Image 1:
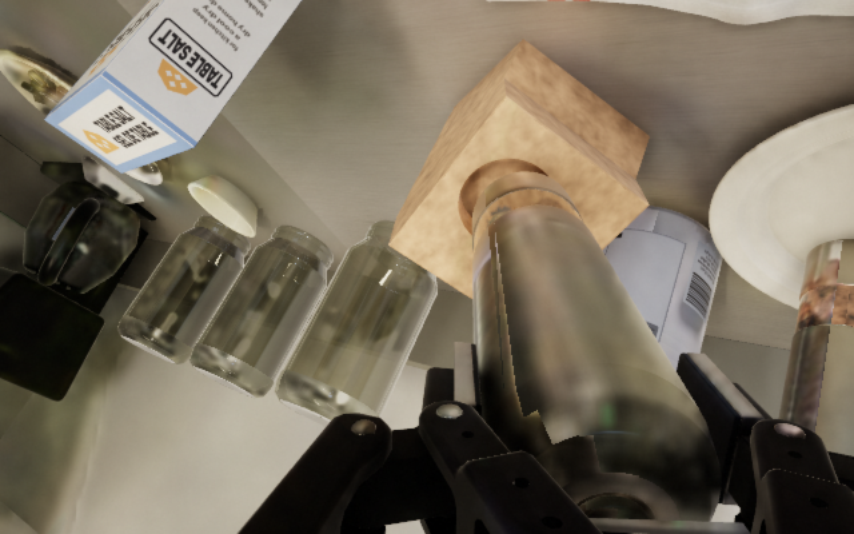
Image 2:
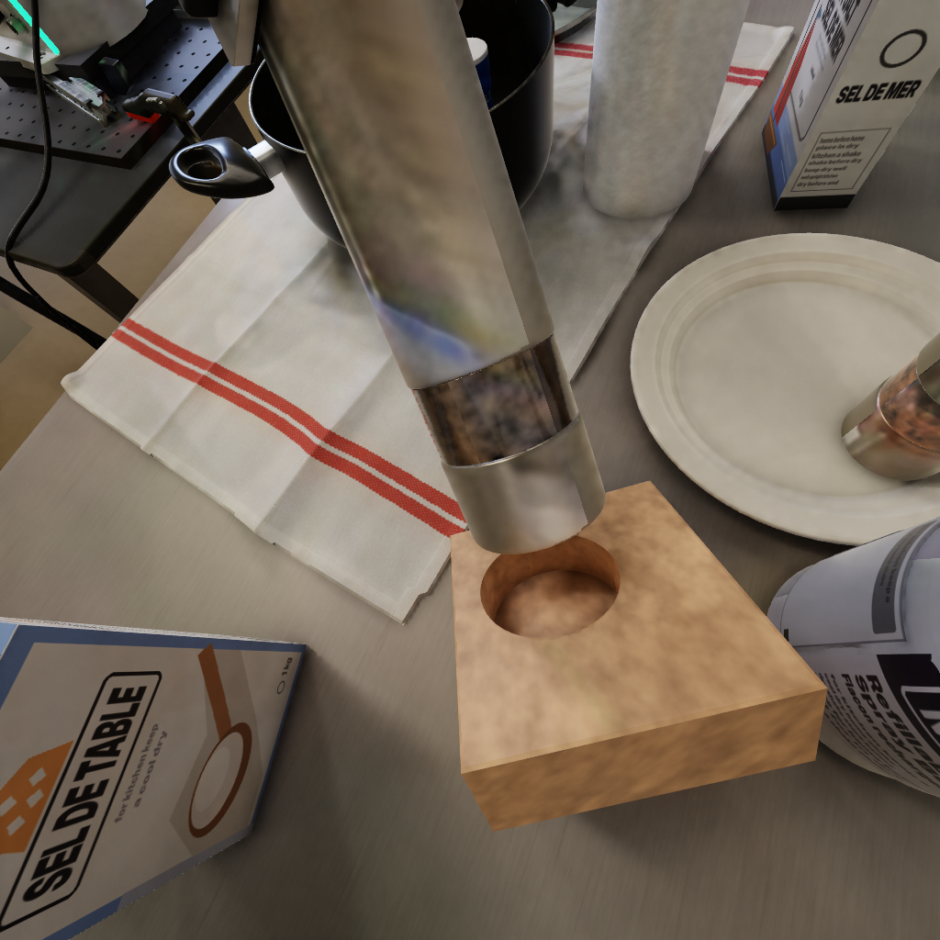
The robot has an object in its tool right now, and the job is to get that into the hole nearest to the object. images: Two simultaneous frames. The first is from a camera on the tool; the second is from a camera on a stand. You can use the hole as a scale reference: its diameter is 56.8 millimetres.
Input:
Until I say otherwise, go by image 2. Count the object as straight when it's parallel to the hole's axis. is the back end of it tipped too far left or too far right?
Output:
left
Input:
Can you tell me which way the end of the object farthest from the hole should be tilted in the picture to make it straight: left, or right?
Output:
Right
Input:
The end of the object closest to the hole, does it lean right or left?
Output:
It leans right.
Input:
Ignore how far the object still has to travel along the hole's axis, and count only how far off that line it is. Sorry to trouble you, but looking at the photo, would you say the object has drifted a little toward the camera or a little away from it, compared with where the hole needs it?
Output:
away
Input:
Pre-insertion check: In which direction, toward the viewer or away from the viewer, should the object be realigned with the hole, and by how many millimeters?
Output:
Toward the viewer, 7.7 mm
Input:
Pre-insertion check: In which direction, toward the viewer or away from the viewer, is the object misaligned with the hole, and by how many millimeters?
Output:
Away from the viewer, 7.7 mm
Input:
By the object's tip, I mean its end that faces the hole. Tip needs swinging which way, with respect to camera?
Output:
Away from the camera.
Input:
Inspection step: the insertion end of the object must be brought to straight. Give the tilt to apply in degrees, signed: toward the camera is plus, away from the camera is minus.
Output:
-9°
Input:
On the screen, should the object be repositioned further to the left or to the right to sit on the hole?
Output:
It should be repositioned further to the left.
